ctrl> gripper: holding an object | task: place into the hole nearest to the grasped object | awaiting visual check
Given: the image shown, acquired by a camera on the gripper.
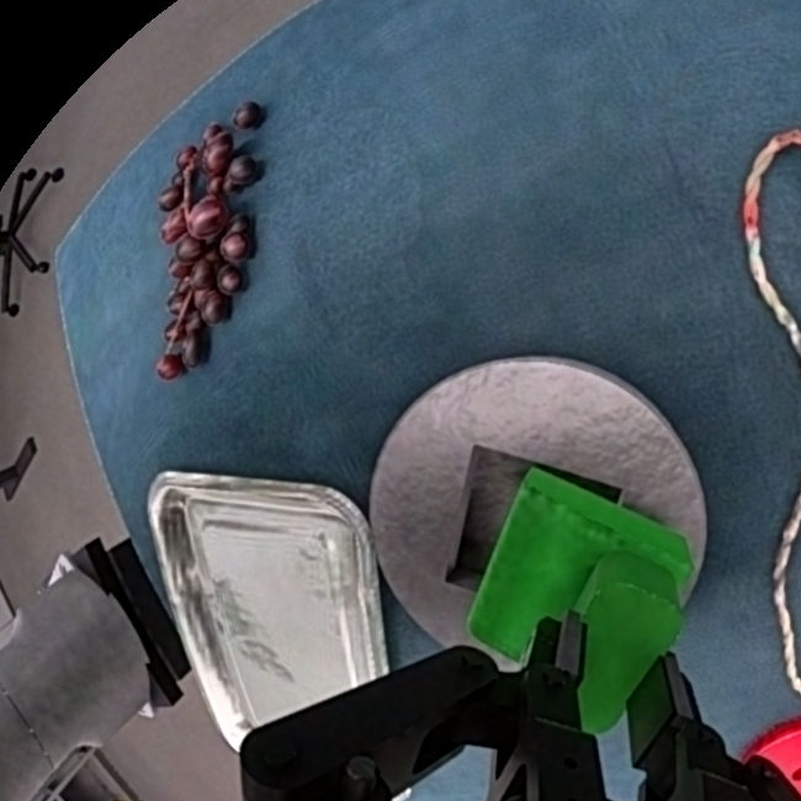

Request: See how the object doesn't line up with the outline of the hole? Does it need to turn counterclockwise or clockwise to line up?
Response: counterclockwise
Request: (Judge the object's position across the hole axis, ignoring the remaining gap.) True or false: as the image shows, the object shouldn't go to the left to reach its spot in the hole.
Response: False
